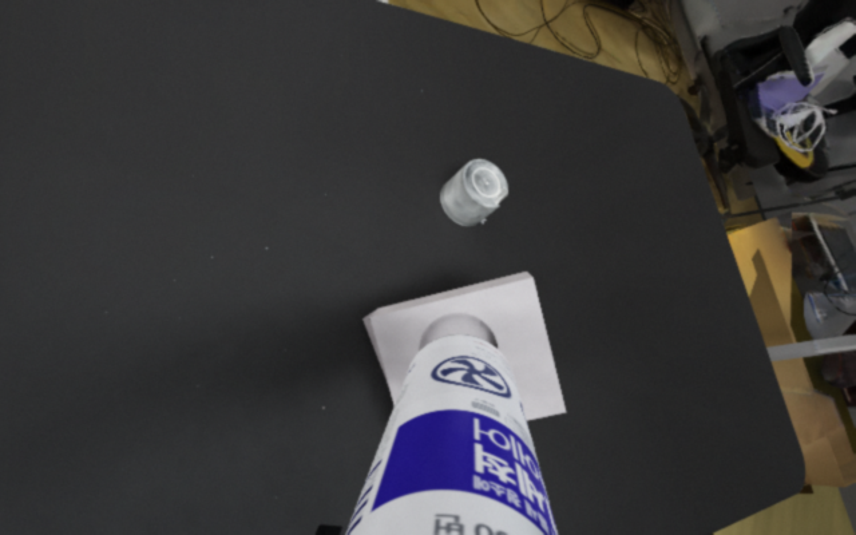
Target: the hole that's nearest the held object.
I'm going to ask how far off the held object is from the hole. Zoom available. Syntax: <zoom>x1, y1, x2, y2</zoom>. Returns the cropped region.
<zoom>250, 185, 600, 535</zoom>
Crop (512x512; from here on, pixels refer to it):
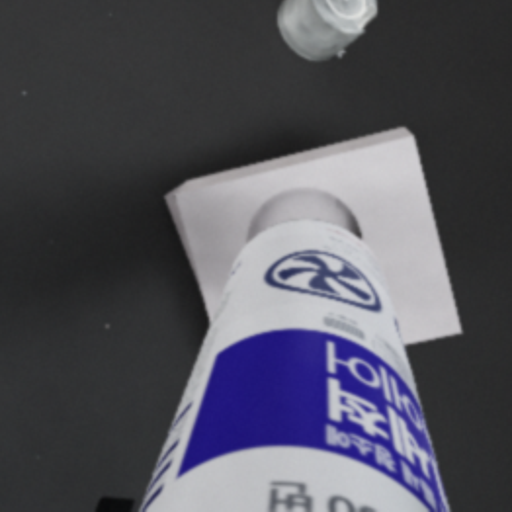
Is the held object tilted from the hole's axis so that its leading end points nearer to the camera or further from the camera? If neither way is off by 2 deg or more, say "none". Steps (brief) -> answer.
If it were straight, the held object would be seen about 21° from end-on
It's seen about 22° from end-on
Its tail end leans 22 - 21 = 1° further from the camera, so its leading end points nearer to the camera
Answer: none
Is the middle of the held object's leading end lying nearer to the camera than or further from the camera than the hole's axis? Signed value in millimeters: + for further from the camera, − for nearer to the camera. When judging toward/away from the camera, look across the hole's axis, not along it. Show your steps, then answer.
Leading end at (307, 291), hole at (304, 244)
Gap along the axis ≈ 95.8 mm
Pushed straight in, it lands at (309, 223)
Its miss has a component of 20.6 px nearer to the camera
Scale that way ≈ 1.84 px/mm
Offset = 20.6 / 1.84 = 11.2 mm
Answer: -11.2
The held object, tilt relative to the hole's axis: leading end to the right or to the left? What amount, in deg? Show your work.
Leading end at (307, 291)
50 mm back along its center line: (304, 354)
If it were straight, that would be at (304, 353)
The difference has a component of 0.8 px to the left
At about 3.27 px/mm, that's 0.8 / 3.27 = 0.2 mm
Its tail end leans asin(0.2 / 50) = 0° that way
Answer: 0 deg
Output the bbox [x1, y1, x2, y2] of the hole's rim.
[246, 187, 362, 299]
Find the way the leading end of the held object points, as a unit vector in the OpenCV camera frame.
[0.09, -0.13, 0.99]
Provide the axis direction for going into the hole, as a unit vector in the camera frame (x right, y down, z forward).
[0.09, -0.12, 0.99]
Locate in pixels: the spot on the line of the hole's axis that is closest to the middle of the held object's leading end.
(299, 319)
